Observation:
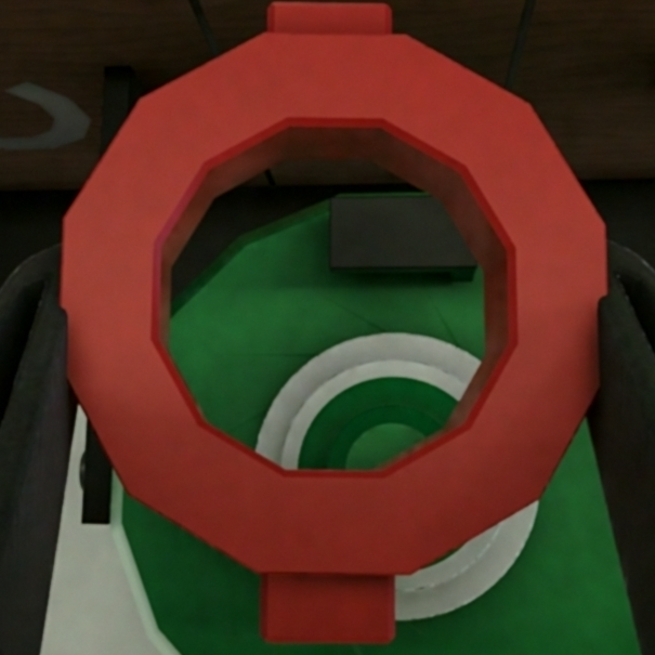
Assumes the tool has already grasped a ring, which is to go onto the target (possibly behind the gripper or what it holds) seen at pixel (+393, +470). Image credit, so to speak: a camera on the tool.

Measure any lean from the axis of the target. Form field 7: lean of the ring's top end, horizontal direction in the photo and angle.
Right, 8°

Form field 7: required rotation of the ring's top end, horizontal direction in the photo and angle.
Left, 8°

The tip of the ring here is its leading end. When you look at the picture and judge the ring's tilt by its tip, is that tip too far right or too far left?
The tip is too far left.

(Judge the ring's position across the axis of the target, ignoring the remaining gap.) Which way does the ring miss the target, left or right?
left

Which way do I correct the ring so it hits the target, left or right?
right

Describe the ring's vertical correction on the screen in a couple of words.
Move it down

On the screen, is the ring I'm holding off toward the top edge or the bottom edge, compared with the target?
top
